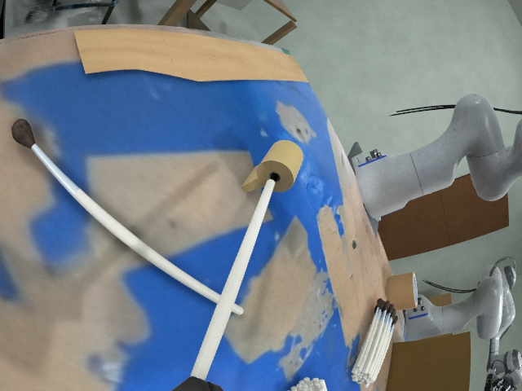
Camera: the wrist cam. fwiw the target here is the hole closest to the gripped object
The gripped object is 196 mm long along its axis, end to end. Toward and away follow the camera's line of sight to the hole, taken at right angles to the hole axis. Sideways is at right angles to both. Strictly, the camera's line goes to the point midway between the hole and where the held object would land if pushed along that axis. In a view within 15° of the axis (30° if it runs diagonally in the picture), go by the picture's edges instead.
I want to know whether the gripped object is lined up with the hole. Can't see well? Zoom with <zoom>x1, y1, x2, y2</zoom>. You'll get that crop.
<zoom>220, 160, 320, 260</zoom>
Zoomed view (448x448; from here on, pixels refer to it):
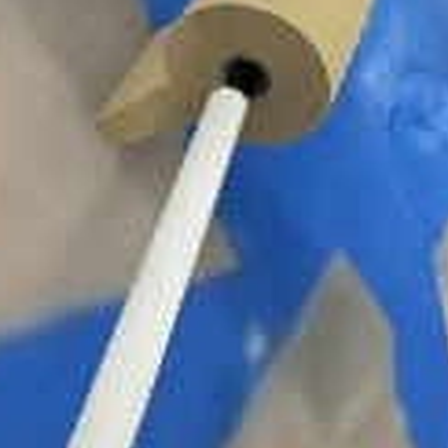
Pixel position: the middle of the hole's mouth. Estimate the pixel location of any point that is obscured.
(245, 77)
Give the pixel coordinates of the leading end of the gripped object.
(229, 100)
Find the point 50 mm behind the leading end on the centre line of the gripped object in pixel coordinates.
(153, 303)
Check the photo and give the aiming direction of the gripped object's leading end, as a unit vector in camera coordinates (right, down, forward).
[0.23, -0.59, 0.78]
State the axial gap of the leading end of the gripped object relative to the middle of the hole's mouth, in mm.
10 mm
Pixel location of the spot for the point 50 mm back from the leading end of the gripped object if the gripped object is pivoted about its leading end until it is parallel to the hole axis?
(112, 314)
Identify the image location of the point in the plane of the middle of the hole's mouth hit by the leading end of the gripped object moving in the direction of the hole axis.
(246, 68)
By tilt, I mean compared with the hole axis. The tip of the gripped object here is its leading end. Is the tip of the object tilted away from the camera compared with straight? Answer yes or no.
yes
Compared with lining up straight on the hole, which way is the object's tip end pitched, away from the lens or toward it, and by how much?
Away from the lens, 7°
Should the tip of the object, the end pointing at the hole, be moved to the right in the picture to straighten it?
Yes
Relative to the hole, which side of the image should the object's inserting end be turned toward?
Right
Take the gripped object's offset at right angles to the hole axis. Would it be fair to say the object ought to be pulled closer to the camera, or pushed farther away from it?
pushed
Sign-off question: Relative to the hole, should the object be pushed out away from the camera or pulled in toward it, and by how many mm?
Out away from the camera, 2 mm
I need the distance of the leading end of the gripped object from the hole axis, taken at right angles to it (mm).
2 mm
